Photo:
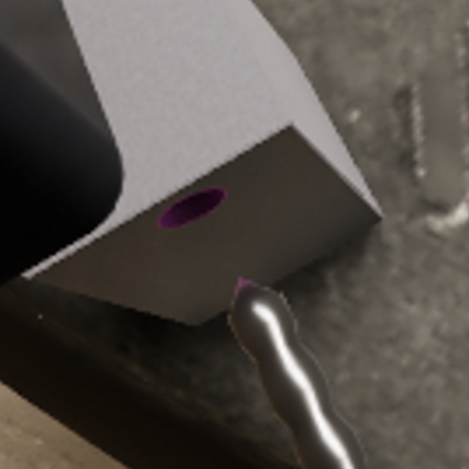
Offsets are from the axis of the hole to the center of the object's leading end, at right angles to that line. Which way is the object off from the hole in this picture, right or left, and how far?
Right, 1.9 mm
